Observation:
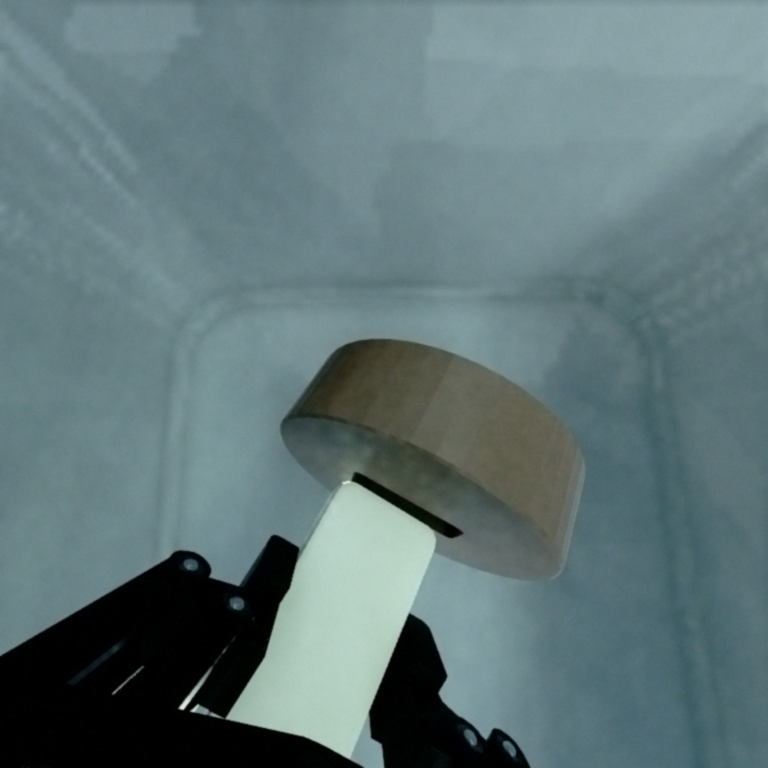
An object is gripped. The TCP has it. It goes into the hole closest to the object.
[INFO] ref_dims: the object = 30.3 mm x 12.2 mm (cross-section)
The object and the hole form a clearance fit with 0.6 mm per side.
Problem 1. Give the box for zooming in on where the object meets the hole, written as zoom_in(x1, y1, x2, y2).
zoom_in(170, 388, 550, 768)
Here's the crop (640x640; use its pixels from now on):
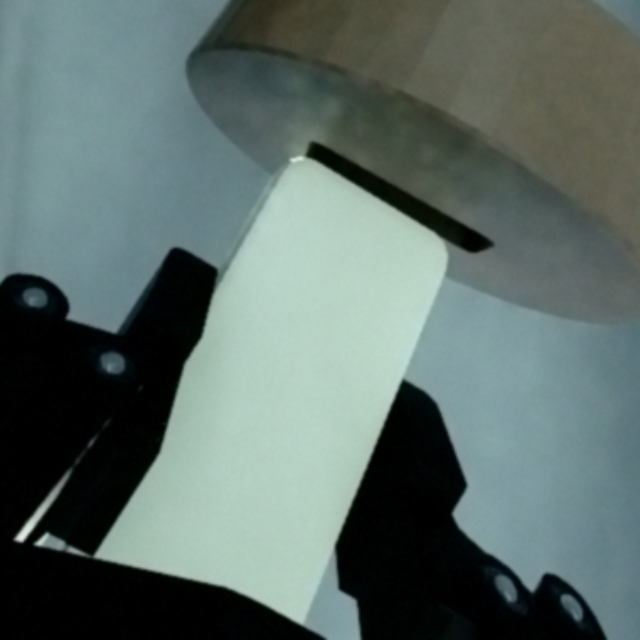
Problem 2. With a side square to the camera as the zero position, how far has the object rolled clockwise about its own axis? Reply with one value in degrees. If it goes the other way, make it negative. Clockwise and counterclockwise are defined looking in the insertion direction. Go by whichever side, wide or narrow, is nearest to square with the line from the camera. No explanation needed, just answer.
11.7
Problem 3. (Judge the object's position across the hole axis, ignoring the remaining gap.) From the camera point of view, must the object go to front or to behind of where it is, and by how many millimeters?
To front, 4.9 mm
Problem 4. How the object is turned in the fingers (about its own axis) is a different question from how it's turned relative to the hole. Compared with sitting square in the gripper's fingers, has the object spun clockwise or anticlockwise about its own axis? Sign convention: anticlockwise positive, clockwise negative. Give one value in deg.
3.2
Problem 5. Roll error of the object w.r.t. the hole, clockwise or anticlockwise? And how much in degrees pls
8.2 deg clockwise
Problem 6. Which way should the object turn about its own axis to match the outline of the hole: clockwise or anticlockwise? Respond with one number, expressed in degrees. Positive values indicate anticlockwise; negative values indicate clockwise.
8.2
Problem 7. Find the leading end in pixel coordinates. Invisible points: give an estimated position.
x=367, y=198
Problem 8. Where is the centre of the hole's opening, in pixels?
x=394, y=198
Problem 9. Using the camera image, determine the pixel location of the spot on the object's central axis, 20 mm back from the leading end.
x=307, y=321
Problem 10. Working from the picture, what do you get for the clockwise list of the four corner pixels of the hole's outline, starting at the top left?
x=310, y=138, x=499, y=244, x=471, y=254, x=303, y=159
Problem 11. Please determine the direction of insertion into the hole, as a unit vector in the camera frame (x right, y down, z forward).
[0.45, -0.75, 0.48]
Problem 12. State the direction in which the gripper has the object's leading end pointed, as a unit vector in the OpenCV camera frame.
[0.45, -0.76, 0.47]
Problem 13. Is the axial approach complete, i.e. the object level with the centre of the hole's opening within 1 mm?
Yes
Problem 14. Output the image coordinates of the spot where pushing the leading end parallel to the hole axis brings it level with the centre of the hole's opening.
x=369, y=194
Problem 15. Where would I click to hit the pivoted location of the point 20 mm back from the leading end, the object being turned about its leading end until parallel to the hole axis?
x=306, y=320
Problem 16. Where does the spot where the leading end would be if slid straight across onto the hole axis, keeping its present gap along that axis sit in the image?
x=392, y=203
